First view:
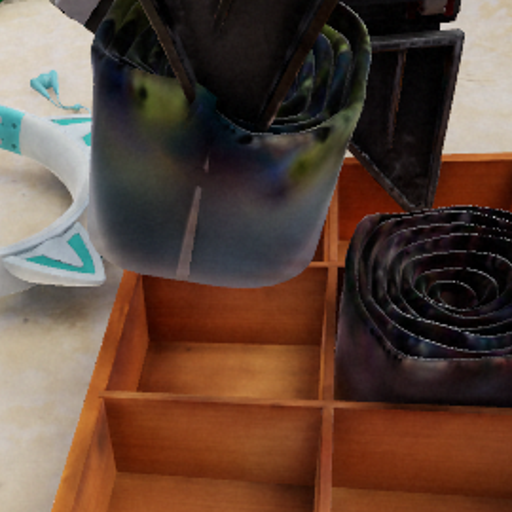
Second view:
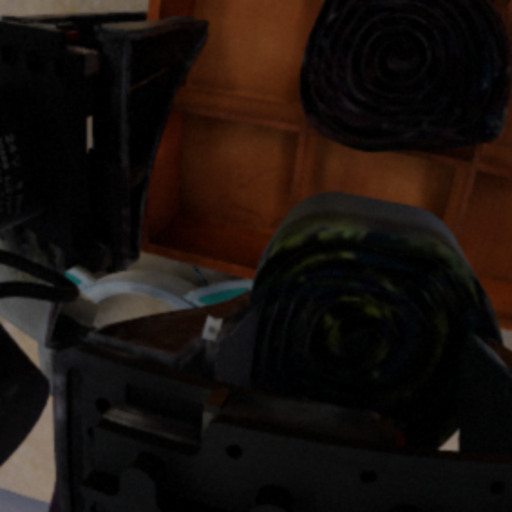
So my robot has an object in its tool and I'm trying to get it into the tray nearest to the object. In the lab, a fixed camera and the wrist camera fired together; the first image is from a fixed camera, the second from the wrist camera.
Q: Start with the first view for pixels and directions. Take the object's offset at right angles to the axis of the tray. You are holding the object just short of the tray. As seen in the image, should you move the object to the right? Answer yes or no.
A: Yes
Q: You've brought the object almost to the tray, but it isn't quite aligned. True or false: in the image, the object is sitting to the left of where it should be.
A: True
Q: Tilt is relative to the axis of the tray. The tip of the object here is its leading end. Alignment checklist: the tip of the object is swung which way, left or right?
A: left
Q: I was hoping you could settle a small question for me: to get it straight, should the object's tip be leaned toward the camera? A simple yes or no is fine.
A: Yes
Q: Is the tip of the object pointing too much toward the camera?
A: No
